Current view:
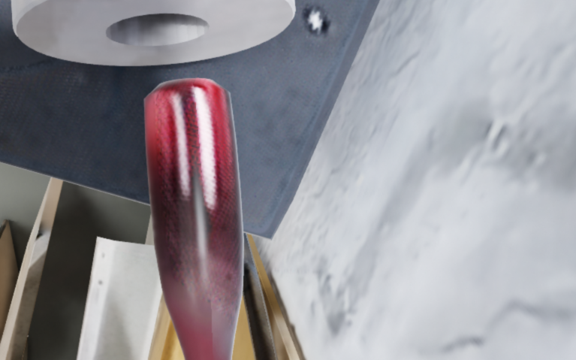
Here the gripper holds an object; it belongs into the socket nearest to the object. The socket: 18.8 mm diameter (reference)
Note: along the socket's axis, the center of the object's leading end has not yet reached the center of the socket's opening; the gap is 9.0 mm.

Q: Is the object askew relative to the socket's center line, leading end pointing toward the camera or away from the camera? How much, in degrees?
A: 2° toward
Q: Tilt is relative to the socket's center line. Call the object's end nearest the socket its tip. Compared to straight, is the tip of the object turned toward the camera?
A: Yes
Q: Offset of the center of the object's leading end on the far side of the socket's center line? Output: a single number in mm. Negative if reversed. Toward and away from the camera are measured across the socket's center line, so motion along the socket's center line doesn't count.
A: +5.1
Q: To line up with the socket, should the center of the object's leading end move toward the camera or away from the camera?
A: toward
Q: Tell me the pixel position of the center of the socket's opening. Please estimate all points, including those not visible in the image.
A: (157, 31)
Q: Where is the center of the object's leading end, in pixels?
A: (186, 83)
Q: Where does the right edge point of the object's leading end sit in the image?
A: (223, 81)
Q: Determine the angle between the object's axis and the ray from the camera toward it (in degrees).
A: 79
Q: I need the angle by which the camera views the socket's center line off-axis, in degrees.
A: 73
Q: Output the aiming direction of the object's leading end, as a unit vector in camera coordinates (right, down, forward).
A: [-0.08, -1.00, 0.05]
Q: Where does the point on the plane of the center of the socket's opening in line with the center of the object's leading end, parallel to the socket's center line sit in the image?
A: (182, 37)
